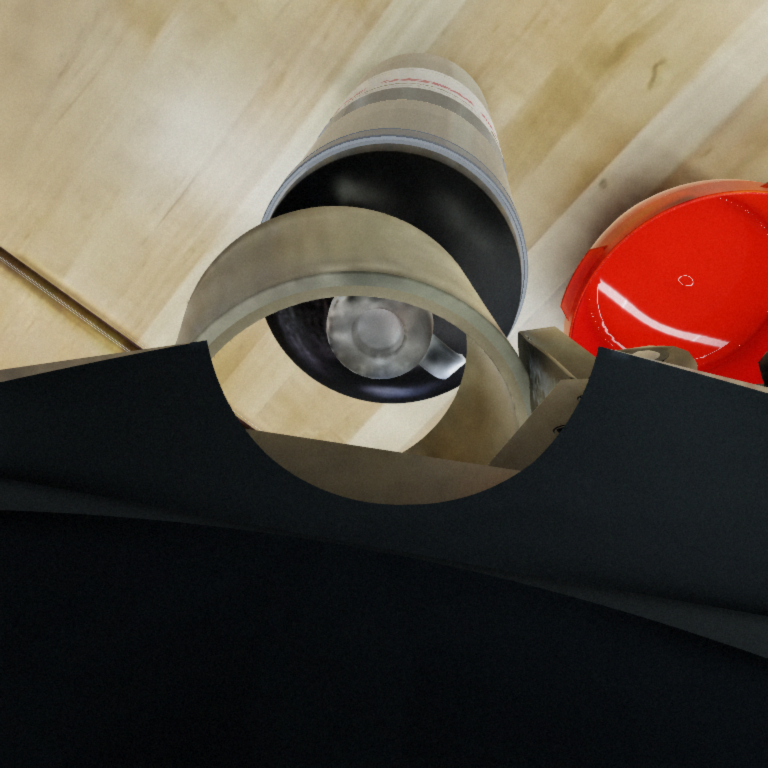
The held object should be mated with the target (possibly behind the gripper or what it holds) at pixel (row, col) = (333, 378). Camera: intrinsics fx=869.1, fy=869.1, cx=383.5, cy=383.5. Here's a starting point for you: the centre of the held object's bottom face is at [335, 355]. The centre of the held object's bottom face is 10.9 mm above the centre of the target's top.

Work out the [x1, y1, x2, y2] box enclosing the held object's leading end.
[180, 205, 484, 485]
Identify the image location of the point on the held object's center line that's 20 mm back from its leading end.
[341, 394]
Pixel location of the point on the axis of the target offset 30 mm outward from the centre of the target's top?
[366, 393]
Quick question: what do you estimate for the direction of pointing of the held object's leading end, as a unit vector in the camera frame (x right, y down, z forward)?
[-0.11, -0.40, 0.91]
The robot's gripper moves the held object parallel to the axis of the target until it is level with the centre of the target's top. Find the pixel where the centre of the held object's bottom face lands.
[341, 335]
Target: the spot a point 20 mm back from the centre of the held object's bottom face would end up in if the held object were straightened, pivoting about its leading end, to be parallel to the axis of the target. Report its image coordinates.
[322, 397]
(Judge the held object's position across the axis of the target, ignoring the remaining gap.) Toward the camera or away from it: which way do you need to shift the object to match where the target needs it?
Toward
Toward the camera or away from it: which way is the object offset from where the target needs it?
Away
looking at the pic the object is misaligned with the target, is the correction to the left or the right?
to the right
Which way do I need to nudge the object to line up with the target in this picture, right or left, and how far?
Right, 7.9 mm
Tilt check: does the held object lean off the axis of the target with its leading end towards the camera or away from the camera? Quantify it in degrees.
4° away
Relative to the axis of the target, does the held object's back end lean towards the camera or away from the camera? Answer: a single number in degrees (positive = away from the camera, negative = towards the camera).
-4
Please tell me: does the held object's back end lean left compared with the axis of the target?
no
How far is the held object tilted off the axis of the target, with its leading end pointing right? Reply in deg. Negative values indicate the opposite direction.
-10
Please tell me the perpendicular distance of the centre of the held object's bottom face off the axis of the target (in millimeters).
8.4
